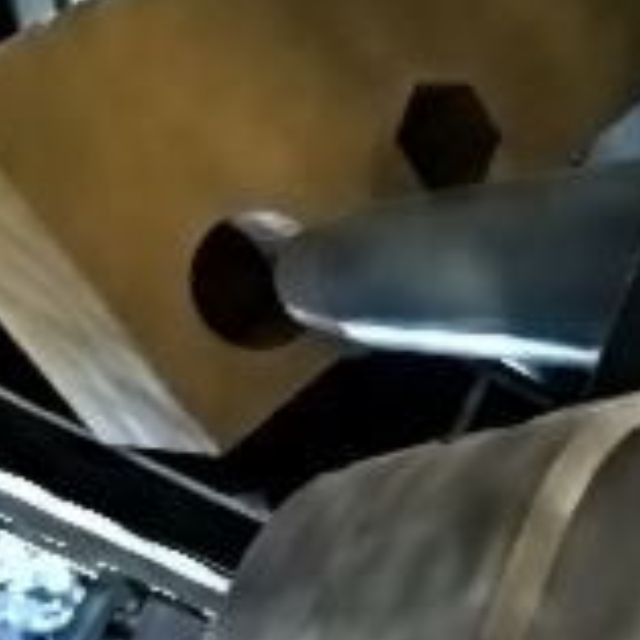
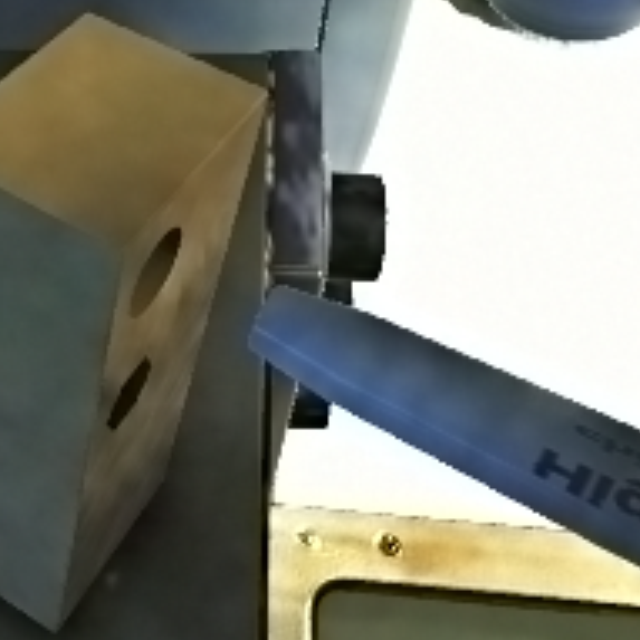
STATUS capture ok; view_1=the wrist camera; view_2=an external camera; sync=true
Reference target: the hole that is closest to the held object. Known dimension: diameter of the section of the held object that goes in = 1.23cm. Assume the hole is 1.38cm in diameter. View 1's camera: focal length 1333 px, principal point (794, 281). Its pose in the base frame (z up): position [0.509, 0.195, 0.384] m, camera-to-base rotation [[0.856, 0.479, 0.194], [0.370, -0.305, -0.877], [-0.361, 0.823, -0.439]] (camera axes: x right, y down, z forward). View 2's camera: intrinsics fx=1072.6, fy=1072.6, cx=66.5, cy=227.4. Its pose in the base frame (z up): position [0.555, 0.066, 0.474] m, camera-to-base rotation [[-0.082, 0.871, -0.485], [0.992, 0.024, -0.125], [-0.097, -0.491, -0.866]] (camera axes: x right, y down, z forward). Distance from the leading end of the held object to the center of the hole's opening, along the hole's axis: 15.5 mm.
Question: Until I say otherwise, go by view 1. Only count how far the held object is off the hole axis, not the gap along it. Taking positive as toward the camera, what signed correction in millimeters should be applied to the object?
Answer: -2 mm
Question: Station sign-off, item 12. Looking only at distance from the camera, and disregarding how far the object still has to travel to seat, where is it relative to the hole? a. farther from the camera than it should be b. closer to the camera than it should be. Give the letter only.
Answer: b
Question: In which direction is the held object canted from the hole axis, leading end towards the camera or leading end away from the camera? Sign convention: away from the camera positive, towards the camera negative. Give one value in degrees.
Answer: 2
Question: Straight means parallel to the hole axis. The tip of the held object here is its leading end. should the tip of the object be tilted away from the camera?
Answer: no
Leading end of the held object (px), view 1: (323, 276)
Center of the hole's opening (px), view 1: (260, 280)
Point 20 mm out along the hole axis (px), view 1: (364, 271)
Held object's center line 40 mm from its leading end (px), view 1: (591, 267)
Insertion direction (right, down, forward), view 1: [-0.73, 0.04, 0.68]
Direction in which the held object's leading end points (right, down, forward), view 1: [-0.71, 0.01, 0.70]
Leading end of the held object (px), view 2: (263, 315)
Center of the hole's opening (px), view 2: (155, 272)
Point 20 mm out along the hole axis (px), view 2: (290, 342)
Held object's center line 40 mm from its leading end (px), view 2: (576, 466)
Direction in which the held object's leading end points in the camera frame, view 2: [-0.83, -0.41, 0.37]
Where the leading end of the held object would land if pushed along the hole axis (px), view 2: (160, 262)
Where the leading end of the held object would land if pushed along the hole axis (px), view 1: (245, 283)
